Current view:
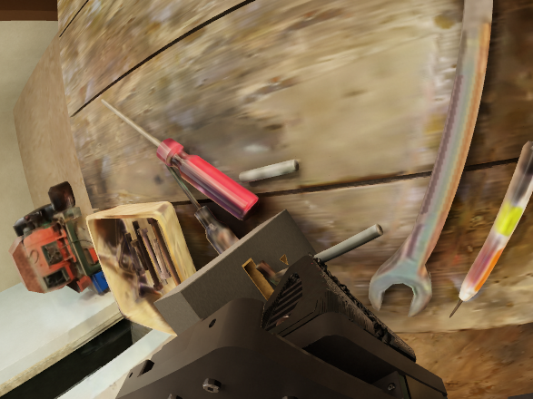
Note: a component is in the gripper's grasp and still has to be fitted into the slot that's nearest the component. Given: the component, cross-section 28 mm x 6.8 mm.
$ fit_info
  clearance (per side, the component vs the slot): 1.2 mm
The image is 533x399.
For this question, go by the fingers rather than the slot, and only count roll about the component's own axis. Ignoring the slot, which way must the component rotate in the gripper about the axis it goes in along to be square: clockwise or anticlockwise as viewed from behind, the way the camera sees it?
anticlockwise

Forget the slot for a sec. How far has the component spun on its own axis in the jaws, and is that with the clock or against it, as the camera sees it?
4 degrees with the clock

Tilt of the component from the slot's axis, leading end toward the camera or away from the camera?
away

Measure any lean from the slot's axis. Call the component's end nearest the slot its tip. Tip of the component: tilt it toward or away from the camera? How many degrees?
Toward, 7°

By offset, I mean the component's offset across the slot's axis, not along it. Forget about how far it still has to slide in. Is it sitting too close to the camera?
No

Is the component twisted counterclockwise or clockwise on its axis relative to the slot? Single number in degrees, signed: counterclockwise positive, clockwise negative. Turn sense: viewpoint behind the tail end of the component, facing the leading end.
15

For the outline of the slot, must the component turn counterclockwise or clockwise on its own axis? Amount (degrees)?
clockwise, 15°

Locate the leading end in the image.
[272, 279]

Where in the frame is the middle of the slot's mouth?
[261, 283]

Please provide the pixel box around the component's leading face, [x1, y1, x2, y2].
[254, 262, 289, 295]

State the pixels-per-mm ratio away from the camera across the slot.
1.2

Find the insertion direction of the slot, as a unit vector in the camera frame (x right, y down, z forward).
[-0.68, 0.52, 0.51]

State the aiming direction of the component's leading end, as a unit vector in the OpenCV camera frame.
[-0.59, 0.52, 0.61]

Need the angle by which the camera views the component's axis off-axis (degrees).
40°

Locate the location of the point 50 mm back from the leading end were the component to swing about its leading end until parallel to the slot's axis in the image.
[337, 250]

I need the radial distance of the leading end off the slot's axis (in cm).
0.73 cm

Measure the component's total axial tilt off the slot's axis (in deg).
7°
